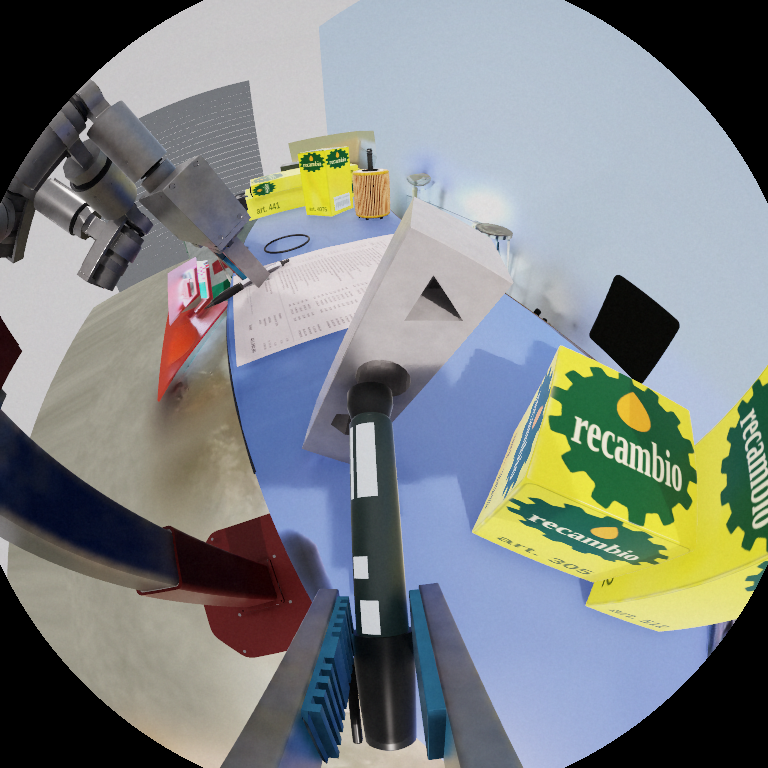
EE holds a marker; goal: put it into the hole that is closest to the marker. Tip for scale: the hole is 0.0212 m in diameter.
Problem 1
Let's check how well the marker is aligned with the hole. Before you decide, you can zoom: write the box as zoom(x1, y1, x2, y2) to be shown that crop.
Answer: zoom(210, 310, 430, 530)
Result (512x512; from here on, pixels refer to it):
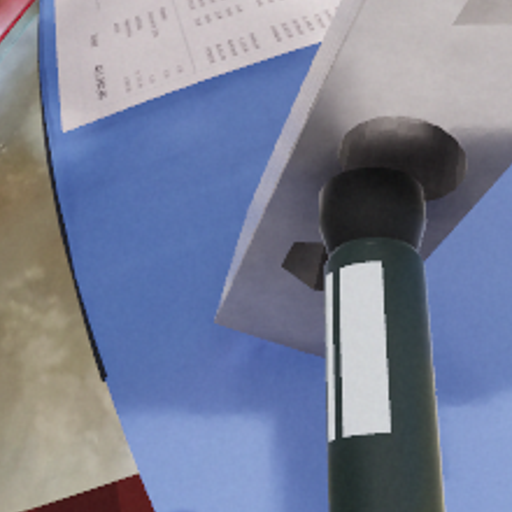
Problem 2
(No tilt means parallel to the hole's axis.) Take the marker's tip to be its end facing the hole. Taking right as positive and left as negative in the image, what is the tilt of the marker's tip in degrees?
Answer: -11°
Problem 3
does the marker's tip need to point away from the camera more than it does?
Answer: yes
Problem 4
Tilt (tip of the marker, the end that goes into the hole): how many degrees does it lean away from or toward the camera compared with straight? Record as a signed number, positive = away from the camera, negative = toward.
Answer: -5°
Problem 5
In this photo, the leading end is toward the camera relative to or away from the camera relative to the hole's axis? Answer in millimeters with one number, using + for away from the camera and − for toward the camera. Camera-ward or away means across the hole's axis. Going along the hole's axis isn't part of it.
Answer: 6.1
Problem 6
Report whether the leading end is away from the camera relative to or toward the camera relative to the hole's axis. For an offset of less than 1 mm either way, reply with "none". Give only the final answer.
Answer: Away
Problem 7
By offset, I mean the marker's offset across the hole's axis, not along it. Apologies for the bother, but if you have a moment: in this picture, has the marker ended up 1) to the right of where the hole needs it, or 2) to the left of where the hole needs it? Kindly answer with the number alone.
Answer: 2
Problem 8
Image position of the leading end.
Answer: [371, 187]
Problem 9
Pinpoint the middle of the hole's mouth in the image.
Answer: [402, 162]
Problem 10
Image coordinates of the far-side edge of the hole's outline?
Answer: [394, 202]
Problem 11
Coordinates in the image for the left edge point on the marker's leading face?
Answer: [322, 186]
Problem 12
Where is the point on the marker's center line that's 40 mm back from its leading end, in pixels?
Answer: [381, 420]
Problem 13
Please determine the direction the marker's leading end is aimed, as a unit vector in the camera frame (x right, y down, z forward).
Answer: [-0.06, -0.82, 0.56]
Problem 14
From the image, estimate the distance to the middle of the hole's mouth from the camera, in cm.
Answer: 11.2 cm
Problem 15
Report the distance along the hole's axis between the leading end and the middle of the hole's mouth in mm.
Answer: 1.3 mm
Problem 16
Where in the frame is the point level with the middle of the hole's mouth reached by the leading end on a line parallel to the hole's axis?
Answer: [372, 181]
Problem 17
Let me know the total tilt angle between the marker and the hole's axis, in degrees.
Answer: 12 degrees
